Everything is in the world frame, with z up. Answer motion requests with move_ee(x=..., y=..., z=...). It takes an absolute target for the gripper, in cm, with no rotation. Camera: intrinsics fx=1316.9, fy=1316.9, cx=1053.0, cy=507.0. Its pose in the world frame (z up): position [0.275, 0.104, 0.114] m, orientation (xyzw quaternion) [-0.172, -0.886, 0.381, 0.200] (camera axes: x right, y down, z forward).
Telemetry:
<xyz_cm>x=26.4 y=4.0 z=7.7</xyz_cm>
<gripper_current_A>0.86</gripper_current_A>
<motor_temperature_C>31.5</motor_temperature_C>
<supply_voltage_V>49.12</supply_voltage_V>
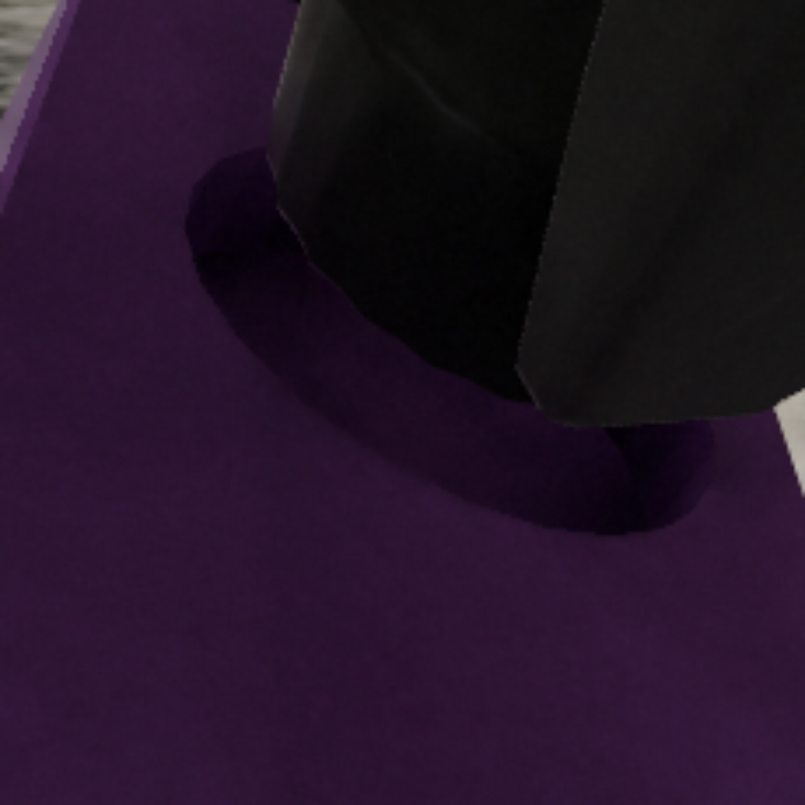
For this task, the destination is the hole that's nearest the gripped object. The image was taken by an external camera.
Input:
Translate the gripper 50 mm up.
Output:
move_ee(x=26.4, y=4.0, z=12.7)
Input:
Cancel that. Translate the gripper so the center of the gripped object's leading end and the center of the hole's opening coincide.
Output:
move_ee(x=26.7, y=3.9, z=7.0)
